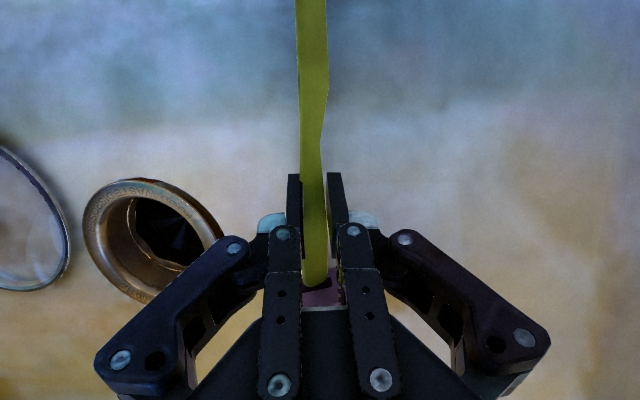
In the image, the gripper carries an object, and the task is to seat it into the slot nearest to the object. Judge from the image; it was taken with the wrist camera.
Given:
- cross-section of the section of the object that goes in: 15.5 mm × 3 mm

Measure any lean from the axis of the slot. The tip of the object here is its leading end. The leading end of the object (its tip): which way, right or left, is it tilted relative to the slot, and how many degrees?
Left, 8°
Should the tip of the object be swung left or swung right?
It should be swung right.
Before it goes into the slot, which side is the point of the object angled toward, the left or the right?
It's angled toward the left.
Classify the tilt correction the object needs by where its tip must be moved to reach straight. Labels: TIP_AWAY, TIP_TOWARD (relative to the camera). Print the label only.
TIP_AWAY
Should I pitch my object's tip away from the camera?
Yes.
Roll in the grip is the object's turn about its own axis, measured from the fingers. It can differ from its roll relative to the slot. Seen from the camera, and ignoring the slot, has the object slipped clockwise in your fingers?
No
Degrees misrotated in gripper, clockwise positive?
-25°
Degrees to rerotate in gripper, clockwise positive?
+25°
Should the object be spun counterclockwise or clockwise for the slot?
Clockwise
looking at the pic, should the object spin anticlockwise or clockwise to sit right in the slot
clockwise
